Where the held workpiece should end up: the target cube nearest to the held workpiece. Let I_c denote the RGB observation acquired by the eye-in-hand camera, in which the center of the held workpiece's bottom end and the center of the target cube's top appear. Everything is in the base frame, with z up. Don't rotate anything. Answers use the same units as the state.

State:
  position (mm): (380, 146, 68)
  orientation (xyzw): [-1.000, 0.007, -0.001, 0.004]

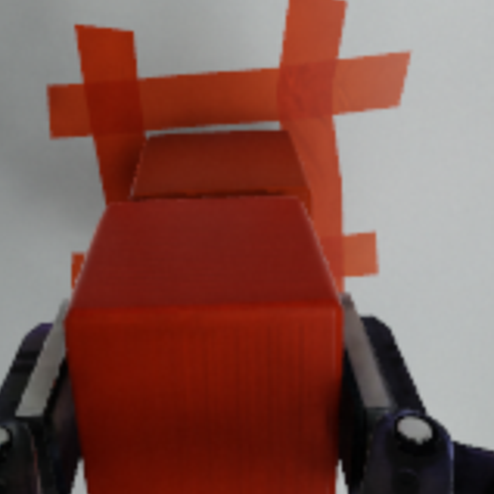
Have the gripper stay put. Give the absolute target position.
(380, 146, 68)
